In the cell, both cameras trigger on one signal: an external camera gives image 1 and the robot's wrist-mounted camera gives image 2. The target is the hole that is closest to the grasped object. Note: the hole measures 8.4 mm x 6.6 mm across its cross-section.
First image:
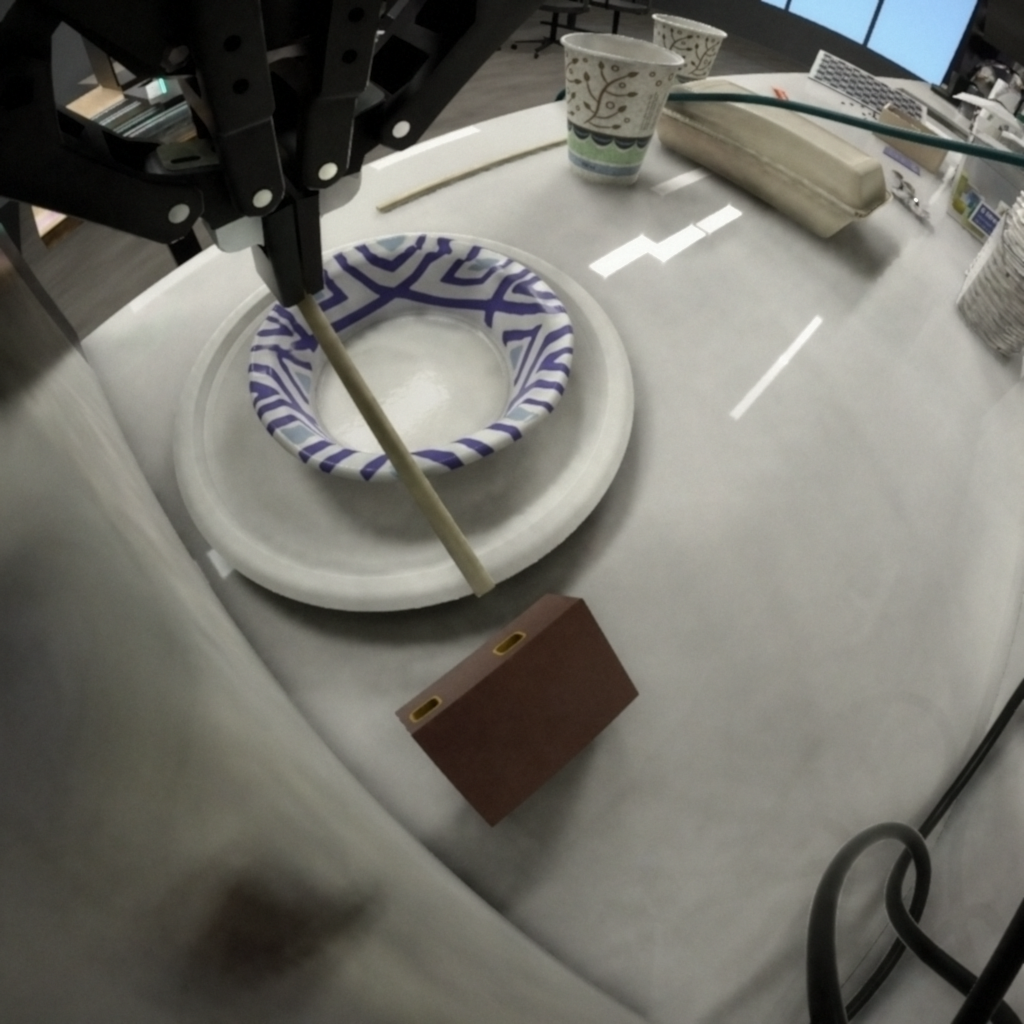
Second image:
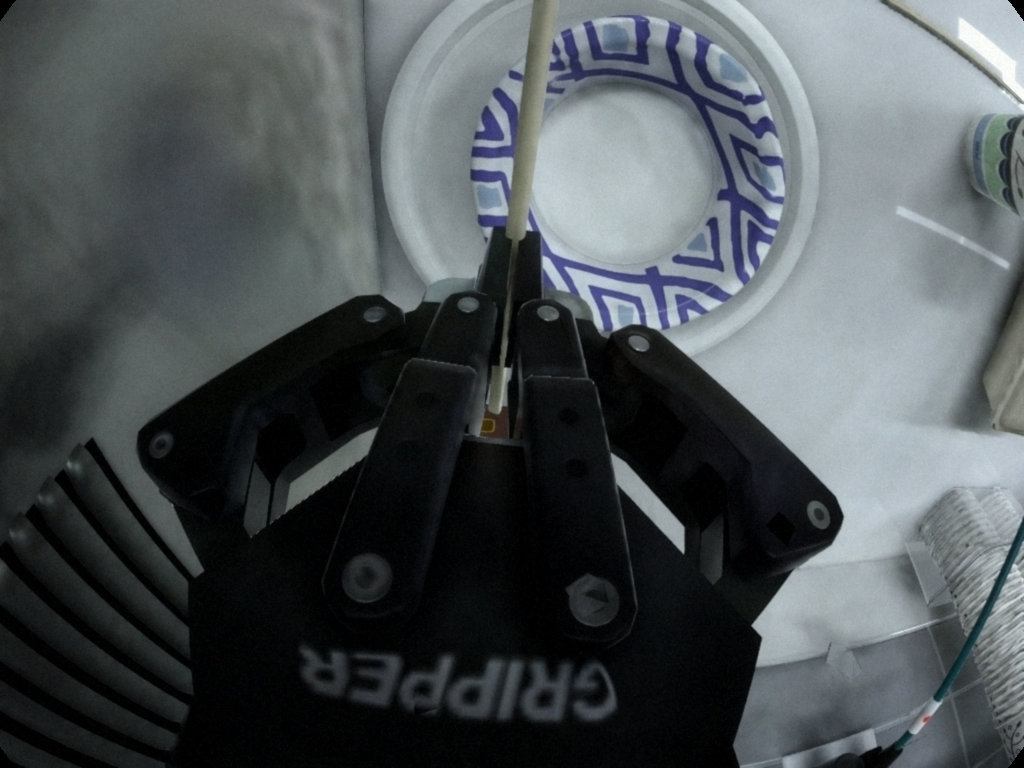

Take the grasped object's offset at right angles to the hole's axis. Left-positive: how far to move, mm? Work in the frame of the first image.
2.8 mm
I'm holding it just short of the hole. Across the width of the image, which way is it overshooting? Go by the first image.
To the right.
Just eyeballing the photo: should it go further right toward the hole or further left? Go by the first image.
It should go further left.
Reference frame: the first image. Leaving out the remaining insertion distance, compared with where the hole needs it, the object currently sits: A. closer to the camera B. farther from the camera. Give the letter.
B
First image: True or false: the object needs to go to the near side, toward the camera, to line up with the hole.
True
